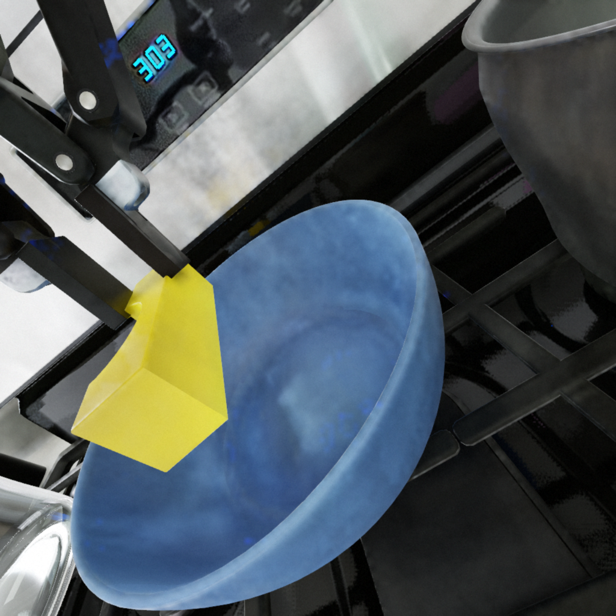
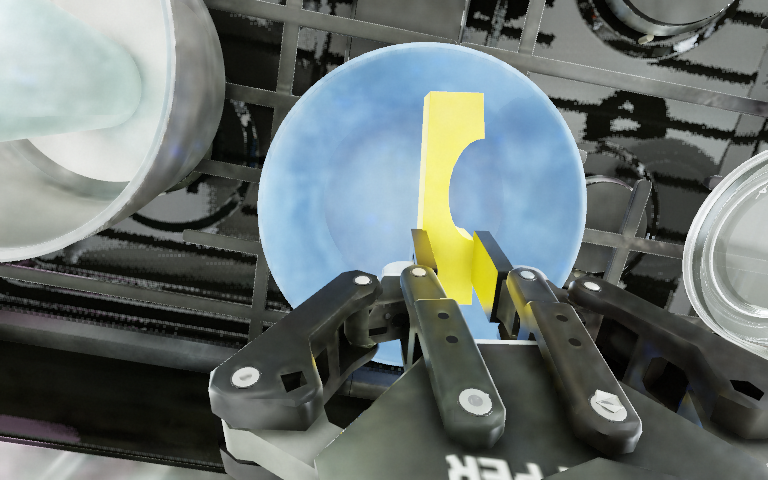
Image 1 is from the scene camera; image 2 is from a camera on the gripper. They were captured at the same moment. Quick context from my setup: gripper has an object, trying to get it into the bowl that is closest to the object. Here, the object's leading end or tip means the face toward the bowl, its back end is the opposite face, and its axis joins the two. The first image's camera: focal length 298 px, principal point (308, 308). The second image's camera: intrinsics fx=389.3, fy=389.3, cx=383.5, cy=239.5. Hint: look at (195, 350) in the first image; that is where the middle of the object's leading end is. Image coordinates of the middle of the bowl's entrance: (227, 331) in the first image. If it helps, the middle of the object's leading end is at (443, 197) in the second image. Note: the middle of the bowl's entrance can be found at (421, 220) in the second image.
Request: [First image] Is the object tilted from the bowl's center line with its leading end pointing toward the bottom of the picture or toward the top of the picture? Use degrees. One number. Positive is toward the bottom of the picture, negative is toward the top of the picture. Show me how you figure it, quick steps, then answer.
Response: Leading end at (195, 350)
20 mm back along its center line: (150, 318)
If it were straight, that would be at (150, 318)
The difference has a component of 0.4 px toward the bottom of the picture
At about 3.12 px/mm, that's 0.4 / 3.12 = 0.1 mm
Its back end leans asin(0.1 / 20) = 0° that way
Final answer: 0
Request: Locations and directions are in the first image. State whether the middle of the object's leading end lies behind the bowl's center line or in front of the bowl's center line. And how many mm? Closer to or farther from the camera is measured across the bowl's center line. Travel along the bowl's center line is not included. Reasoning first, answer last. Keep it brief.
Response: The first image: leading end at (195, 350), bowl at (227, 331)
The second image: leading end at (443, 197), bowl at (421, 220)
Let g be the gap along the axis, d the offset away from the first image's camera, and s the offset downward in the first image
s ≈ 13.3 mm
In the first image it looks 4.2 mm out along the axis: 0.91 g + 0.41 d - 0.02 s = 4.2
In the second image it looks -5.6 mm out along the axis: 0.21 g + 0.97 d + 0.11 s = -5.6
Solving: g = 9.1 mm, d = -9.2 mm
Final answer: in front, 9.2 mm
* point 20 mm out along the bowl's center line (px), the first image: (191, 302)
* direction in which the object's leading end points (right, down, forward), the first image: [0.58, 0.62, 0.53]
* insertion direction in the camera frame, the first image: [0.57, 0.63, 0.53]
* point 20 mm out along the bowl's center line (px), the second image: (425, 228)
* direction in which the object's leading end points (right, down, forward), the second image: [0.00, -0.24, 0.97]
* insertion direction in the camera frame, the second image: [0.00, -0.24, 0.97]
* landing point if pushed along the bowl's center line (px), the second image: (440, 194)
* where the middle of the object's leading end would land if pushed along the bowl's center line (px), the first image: (213, 363)
